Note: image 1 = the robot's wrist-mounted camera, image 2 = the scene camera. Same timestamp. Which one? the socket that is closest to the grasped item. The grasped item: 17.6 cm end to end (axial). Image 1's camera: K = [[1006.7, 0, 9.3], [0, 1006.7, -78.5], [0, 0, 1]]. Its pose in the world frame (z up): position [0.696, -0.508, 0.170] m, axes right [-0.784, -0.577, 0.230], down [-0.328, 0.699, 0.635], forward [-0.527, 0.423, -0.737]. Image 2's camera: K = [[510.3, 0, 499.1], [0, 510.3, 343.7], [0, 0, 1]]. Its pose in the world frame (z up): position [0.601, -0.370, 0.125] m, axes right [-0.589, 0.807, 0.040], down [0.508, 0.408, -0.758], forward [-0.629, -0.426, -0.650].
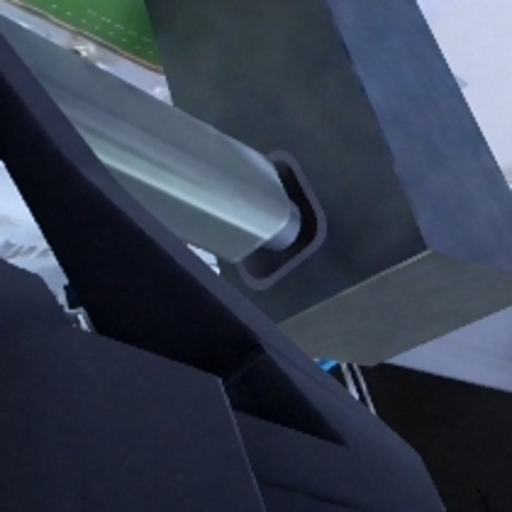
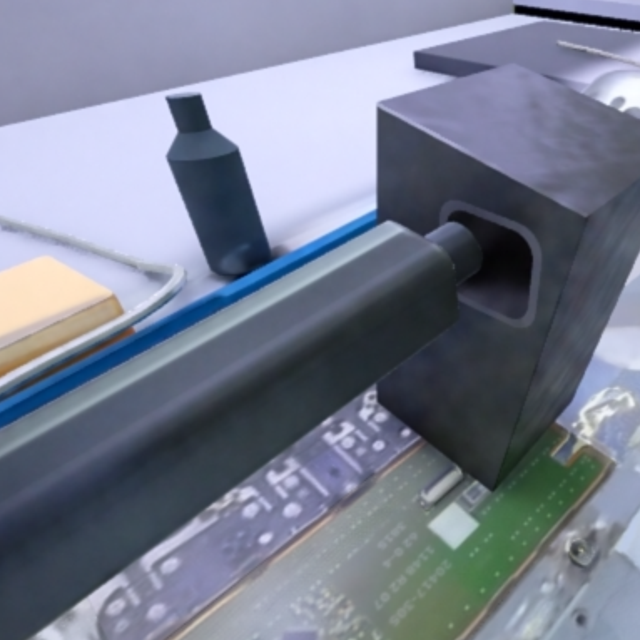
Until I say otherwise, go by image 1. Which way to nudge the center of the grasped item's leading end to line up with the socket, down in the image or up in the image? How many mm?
0 mm
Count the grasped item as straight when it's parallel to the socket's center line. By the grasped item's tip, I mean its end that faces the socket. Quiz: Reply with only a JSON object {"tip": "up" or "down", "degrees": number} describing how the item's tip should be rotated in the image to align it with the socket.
{"tip": "up", "degrees": 8}
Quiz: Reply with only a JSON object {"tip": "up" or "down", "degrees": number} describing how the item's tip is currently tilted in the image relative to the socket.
{"tip": "down", "degrees": 8}
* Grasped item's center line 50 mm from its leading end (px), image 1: (87, 129)
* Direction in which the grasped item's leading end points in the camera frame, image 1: [0.75, 0.45, 0.49]
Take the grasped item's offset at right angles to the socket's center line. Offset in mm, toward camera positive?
5 mm
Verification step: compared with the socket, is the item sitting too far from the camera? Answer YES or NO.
NO
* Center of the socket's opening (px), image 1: (268, 218)
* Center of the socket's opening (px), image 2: (486, 266)
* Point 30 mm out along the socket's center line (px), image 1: (157, 189)
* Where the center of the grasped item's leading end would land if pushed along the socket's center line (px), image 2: (472, 241)
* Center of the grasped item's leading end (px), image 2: (462, 247)
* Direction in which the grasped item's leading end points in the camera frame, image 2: [0.66, -0.54, 0.52]
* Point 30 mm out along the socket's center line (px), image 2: (359, 353)
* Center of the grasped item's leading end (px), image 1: (279, 224)
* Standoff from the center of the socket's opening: 3 mm
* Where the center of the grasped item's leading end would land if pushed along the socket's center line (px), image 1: (289, 226)
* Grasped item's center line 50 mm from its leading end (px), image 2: (179, 428)
